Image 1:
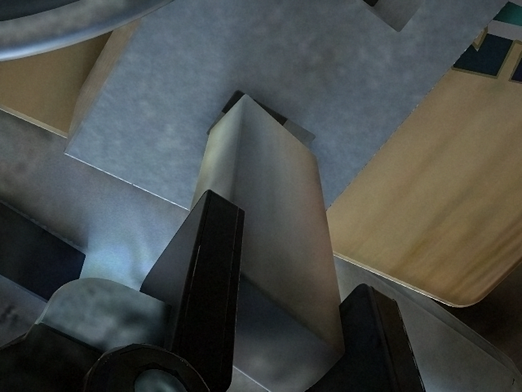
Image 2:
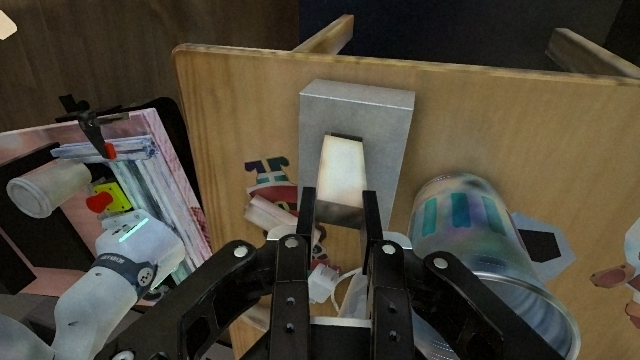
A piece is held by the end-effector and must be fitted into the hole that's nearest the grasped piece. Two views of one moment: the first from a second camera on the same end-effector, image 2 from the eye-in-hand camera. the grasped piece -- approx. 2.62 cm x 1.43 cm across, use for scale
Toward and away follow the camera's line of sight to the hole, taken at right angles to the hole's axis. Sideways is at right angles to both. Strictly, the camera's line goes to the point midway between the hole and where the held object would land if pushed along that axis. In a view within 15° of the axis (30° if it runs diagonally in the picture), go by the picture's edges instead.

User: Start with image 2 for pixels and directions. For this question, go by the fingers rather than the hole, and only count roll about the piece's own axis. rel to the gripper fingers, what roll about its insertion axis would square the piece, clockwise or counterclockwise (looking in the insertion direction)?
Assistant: counterclockwise
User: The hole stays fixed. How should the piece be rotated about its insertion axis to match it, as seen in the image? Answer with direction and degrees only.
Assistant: counterclockwise 8.0 degrees
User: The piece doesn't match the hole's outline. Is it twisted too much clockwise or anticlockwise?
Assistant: clockwise
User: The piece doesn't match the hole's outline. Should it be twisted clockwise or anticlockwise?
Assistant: anticlockwise
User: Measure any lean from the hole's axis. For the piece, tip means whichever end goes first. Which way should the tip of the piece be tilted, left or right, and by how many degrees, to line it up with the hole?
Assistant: Right, 11.3 degrees
